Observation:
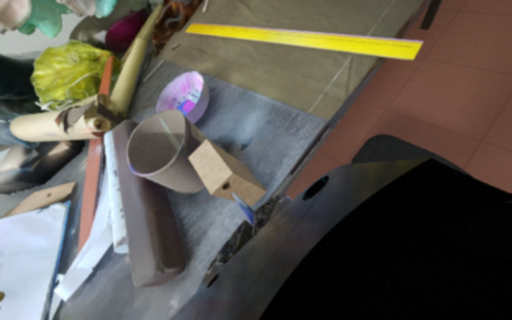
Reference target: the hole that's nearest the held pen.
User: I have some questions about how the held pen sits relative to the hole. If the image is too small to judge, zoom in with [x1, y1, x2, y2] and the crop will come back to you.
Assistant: [170, 140, 270, 240]
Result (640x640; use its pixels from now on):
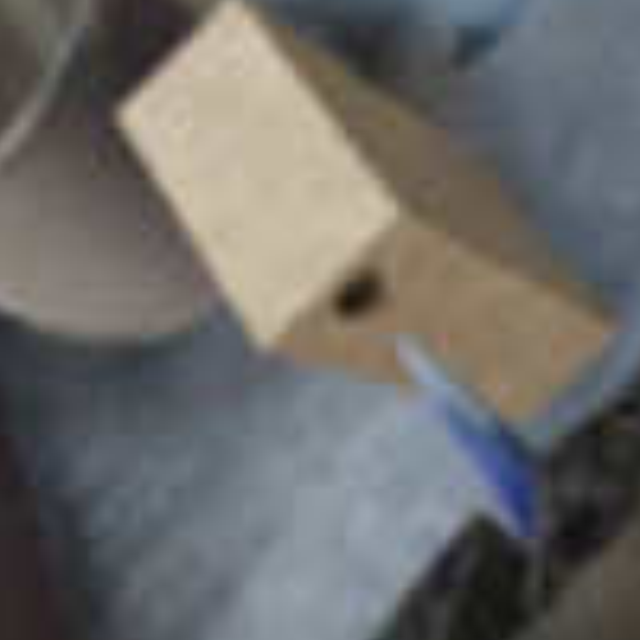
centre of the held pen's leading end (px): [398, 334]
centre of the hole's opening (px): [366, 292]
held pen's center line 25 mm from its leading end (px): [511, 470]
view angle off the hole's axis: 59°
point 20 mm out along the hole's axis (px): [437, 394]
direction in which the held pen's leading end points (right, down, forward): [-0.64, -0.64, 0.42]
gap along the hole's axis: 11 mm
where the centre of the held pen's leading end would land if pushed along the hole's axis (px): [362, 282]

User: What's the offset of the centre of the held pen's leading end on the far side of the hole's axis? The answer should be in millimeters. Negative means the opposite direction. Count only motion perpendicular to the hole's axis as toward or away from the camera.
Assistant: -3

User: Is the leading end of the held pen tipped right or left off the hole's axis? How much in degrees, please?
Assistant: left, 4°
